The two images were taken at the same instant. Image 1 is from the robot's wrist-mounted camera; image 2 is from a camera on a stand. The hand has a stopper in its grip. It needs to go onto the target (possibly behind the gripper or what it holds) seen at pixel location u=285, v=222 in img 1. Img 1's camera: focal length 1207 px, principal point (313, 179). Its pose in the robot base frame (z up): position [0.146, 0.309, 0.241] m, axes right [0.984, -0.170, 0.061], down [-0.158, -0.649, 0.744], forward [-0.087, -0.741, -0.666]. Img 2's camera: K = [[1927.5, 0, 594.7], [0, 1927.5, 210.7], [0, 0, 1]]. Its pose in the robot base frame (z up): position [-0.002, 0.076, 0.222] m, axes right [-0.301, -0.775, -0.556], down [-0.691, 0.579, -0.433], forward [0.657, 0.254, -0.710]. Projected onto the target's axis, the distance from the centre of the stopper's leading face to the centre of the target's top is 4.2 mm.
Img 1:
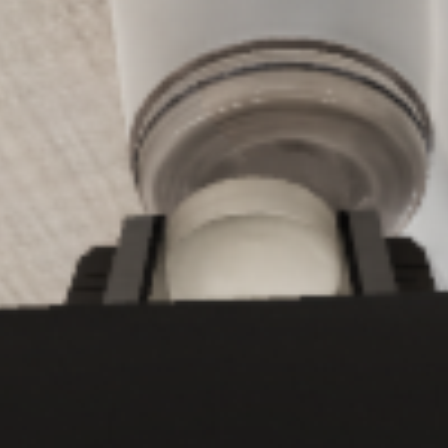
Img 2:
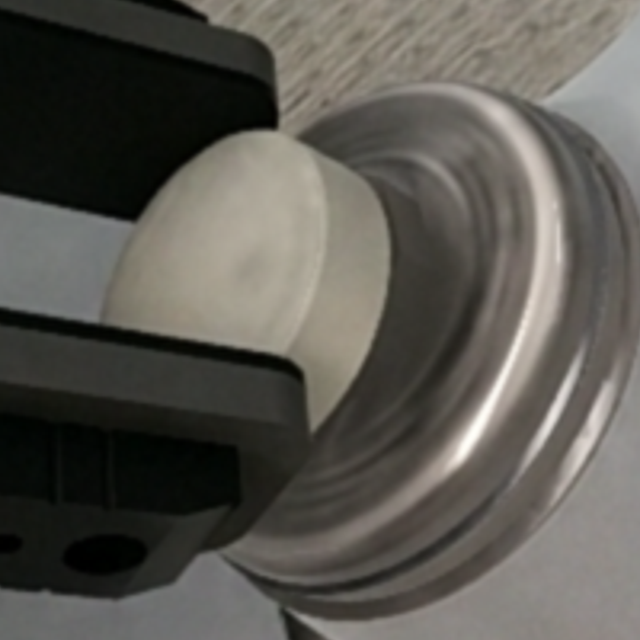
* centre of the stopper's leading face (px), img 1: (252, 241)
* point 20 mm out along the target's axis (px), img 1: (291, 315)
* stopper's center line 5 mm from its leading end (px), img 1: (253, 262)
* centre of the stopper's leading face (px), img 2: (270, 314)
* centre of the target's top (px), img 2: (298, 279)
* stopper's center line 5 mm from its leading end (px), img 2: (229, 295)
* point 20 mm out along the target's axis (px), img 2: (147, 186)
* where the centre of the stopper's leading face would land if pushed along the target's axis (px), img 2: (301, 332)
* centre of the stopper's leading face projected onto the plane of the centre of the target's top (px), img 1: (252, 222)
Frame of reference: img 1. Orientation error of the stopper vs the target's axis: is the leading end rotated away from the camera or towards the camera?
away
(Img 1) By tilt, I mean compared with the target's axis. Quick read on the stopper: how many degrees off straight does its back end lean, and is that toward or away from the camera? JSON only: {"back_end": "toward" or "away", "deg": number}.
{"back_end": "toward", "deg": 5}
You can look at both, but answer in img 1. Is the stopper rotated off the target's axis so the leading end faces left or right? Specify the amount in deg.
0 deg
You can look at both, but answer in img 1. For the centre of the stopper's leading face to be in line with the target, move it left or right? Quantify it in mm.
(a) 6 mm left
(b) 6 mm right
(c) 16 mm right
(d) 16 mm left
b
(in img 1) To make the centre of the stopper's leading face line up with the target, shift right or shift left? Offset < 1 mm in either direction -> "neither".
right
